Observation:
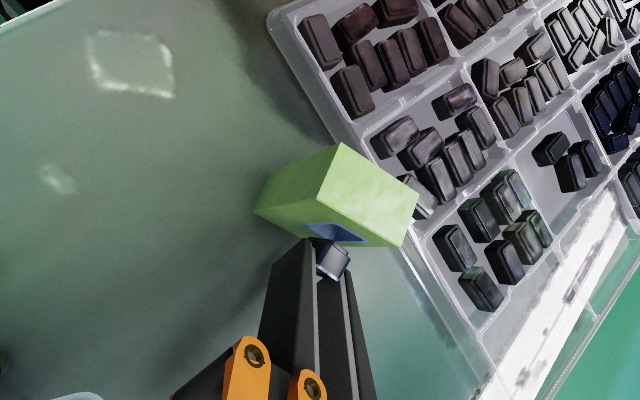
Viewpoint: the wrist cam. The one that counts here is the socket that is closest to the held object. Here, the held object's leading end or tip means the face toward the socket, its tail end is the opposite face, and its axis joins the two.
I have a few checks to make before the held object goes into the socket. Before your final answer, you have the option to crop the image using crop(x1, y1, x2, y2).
crop(270, 190, 380, 300)
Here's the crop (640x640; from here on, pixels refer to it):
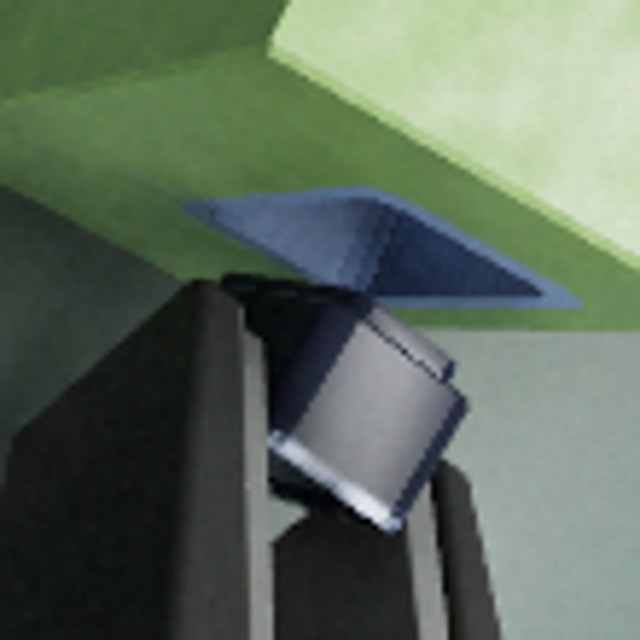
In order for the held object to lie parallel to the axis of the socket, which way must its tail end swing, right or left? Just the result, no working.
Right
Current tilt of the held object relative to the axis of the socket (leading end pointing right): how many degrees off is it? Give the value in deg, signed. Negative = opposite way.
9
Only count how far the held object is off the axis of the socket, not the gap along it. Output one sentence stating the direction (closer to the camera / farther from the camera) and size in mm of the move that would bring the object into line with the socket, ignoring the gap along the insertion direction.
Move it 6.2 mm closer to the camera.
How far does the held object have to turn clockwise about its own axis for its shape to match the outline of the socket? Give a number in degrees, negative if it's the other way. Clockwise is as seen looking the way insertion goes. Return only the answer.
-2
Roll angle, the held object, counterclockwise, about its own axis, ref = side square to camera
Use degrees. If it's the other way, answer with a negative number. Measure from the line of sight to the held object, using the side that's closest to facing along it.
-26
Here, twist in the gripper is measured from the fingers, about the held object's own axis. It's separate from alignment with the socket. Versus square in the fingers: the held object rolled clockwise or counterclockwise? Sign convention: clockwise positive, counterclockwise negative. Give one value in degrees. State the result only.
-1
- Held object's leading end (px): (337,315)
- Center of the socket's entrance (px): (368,252)
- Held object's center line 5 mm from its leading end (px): (303,371)
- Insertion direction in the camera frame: [0.38, -0.88, 0.29]
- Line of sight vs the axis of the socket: 77 deg
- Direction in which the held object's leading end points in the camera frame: [0.51, -0.81, 0.28]
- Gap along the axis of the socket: 4.1 mm
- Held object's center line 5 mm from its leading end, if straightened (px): (312,375)
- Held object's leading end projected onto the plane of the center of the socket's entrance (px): (357,267)
